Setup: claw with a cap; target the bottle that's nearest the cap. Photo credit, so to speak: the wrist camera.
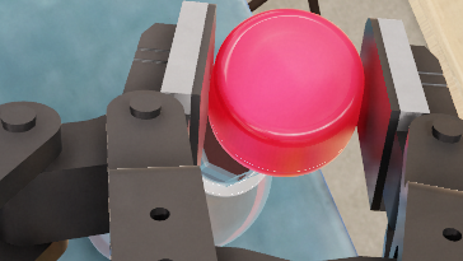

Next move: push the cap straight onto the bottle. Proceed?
Not yet. Swing the cap's back end 12 deg right and 10 deg down in the image, pivoting on its leading end. Shift the cap 5.3 mm right and 5.3 mm up in the image. Then guide it straight on.
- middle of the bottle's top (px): (237,134)
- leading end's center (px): (282,106)
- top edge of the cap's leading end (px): (281,39)
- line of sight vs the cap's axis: 23 deg
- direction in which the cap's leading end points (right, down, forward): [-0.09, 0.37, 0.92]
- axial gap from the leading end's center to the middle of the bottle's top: 62.0 mm
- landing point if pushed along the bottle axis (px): (219,151)
